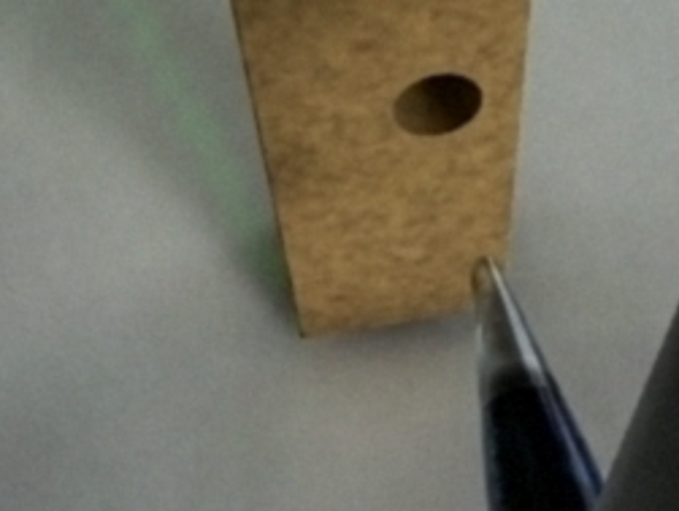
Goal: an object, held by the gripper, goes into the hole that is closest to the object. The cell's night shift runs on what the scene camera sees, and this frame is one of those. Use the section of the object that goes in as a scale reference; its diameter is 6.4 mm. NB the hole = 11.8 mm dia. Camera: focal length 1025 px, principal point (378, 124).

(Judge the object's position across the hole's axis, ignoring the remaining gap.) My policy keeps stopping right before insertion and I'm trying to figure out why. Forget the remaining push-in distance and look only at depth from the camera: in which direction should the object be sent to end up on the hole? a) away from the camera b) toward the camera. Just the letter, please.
a

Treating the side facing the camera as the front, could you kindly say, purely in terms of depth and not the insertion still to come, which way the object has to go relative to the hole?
Toward the back

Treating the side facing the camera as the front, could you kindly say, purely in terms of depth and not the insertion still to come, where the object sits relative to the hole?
In front of it

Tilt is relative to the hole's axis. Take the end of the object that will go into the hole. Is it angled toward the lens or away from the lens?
Away from the lens
